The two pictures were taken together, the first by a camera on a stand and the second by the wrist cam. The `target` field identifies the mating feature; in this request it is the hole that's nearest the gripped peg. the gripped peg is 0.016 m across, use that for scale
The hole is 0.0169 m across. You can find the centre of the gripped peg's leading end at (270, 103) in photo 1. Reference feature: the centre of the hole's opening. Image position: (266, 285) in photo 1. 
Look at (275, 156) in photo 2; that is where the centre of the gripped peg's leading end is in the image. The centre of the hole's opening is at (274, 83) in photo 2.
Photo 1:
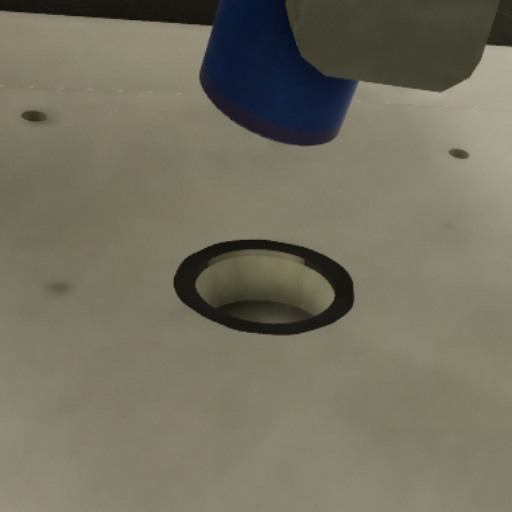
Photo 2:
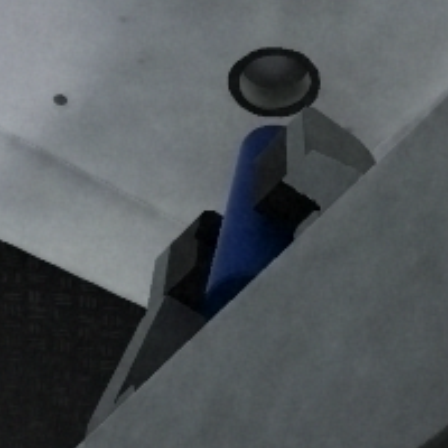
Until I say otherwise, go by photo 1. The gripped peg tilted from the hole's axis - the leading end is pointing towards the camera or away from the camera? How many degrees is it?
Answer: Away, 6 degrees

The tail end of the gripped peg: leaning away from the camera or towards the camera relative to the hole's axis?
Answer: Towards

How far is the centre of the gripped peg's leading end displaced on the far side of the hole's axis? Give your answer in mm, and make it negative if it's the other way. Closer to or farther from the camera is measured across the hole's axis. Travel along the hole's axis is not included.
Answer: 0.0

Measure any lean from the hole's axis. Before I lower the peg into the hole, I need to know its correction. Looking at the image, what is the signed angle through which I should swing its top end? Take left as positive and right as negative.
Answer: 14°

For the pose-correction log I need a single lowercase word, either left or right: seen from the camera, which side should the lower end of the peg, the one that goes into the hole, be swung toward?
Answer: right
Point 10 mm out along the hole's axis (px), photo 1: (268, 214)
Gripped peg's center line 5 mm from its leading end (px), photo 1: (283, 65)
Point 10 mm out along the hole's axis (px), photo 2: (275, 111)
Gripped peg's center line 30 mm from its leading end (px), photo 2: (263, 242)
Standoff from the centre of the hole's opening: 24.1 mm
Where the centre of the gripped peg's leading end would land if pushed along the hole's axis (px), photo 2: (275, 83)
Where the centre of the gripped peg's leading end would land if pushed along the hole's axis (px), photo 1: (265, 285)
